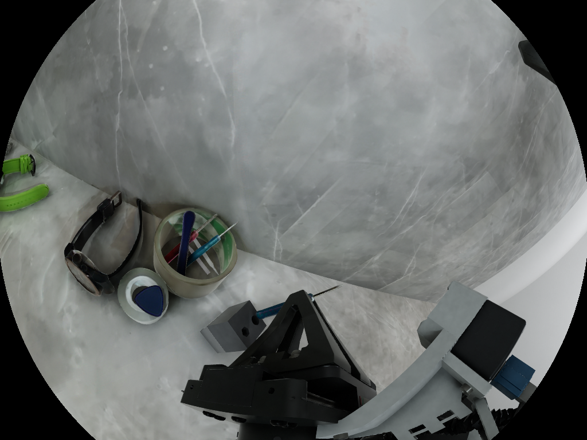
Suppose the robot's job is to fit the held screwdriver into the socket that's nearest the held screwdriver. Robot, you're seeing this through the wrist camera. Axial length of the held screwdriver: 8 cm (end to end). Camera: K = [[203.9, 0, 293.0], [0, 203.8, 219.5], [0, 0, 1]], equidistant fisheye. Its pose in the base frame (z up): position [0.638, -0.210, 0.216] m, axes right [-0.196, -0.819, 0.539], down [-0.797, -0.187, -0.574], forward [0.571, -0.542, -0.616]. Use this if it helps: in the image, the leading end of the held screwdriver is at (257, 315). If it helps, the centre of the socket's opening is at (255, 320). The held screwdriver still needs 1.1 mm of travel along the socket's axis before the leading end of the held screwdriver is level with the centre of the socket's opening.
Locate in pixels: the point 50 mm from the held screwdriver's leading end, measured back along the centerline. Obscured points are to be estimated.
(307, 298)
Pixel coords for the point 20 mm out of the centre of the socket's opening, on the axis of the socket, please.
(273, 315)
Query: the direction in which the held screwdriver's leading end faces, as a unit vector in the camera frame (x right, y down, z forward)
[-0.84, 0.46, 0.30]
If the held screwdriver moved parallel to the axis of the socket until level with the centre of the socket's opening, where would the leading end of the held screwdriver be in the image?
(256, 315)
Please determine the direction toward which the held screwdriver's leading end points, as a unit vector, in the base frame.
[-0.03, 0.44, -0.90]
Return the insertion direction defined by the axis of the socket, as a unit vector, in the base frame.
[-0.01, 0.39, -0.92]
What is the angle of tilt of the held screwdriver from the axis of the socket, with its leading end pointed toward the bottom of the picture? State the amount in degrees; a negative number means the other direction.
1
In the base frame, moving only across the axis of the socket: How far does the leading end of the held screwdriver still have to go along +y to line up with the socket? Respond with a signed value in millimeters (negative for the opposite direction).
2.3
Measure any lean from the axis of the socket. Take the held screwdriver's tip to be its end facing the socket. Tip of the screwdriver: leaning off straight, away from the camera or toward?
Toward
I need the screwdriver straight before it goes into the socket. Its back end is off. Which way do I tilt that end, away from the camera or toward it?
Toward the camera.
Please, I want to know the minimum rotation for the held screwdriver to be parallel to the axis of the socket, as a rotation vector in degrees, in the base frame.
[-3, -1, 0]
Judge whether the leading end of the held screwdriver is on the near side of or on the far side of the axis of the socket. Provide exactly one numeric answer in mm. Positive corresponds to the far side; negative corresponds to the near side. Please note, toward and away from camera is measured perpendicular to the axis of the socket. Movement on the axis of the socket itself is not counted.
3.4
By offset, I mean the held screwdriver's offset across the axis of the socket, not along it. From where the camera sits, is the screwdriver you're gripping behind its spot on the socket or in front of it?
Behind
